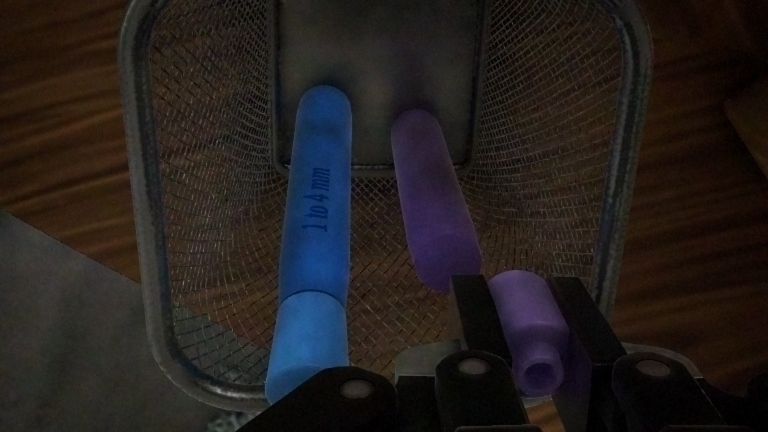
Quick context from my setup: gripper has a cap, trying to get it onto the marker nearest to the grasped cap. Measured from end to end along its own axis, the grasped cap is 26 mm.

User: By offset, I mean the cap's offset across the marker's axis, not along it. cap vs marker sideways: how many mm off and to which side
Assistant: 12 mm, right

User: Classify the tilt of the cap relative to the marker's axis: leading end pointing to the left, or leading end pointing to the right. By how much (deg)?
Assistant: 0 deg

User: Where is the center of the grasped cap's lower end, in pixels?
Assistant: [514, 300]

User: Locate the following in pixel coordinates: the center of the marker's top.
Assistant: [448, 263]

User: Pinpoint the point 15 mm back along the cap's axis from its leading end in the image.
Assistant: [527, 342]

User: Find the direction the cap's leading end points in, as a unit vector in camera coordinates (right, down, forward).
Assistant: [-0.02, -0.44, 0.90]

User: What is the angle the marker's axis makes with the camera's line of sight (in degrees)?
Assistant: 29 deg

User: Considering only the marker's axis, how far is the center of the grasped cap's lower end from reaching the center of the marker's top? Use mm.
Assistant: 18 mm

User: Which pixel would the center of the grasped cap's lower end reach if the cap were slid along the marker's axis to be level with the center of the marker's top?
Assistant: [500, 259]

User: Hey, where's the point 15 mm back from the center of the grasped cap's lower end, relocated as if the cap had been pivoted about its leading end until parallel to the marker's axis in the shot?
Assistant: [528, 341]

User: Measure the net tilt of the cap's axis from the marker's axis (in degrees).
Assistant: 1 deg
